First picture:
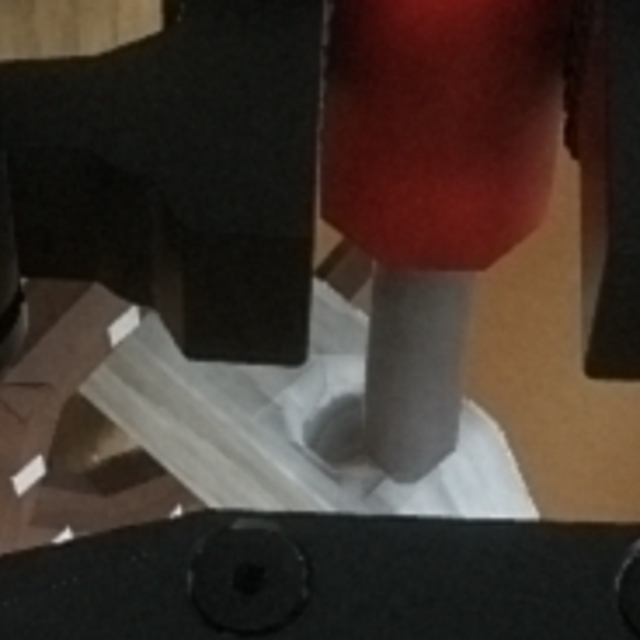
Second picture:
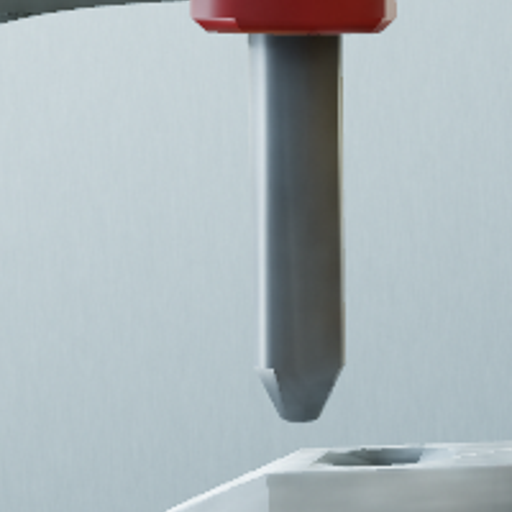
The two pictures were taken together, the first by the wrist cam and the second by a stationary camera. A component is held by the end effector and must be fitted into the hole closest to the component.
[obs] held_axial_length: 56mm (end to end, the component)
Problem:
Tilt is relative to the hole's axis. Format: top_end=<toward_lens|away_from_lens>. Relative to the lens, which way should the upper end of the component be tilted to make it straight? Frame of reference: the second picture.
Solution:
top_end=away_from_lens
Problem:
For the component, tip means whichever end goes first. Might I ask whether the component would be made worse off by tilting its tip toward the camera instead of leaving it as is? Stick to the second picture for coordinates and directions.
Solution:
No
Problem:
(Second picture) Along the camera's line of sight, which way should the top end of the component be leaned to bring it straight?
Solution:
Away from the camera
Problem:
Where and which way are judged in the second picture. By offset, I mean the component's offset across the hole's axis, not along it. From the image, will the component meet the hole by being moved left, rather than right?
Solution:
No
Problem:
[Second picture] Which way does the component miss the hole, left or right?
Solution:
left
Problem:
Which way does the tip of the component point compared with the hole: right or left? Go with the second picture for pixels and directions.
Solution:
Left
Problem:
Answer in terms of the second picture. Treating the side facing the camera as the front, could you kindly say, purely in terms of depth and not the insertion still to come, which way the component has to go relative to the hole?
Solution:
Toward the front
